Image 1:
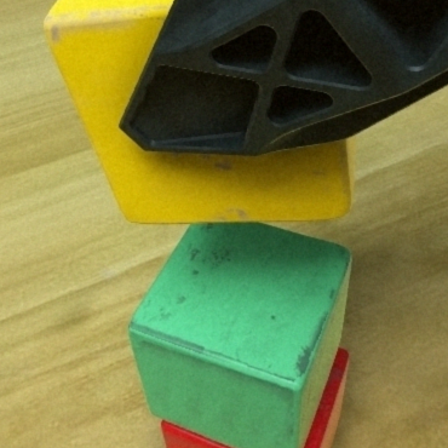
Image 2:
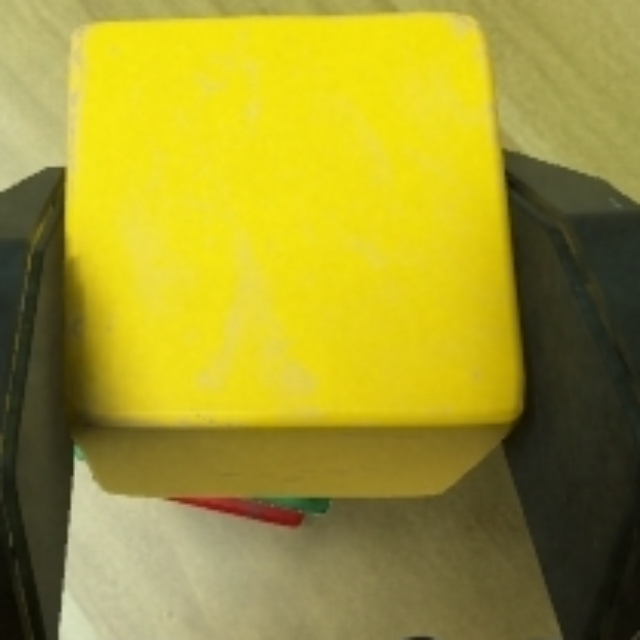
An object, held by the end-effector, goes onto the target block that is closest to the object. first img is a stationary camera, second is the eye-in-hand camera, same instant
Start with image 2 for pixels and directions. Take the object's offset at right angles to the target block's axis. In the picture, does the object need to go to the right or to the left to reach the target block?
It needs to go to the left.

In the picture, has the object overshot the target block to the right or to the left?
It has overshot to the right.

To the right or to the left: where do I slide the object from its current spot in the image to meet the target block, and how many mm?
To the left, 4.8 mm

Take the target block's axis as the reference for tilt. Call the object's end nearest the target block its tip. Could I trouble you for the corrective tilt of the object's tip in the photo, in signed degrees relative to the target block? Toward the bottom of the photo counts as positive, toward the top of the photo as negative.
-9°

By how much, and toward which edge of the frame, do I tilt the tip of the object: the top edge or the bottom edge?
9° toward the top edge

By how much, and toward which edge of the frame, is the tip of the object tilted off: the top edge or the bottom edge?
9° toward the bottom edge

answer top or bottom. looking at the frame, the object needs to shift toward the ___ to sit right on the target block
top

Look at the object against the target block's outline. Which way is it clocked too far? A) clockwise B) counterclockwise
B
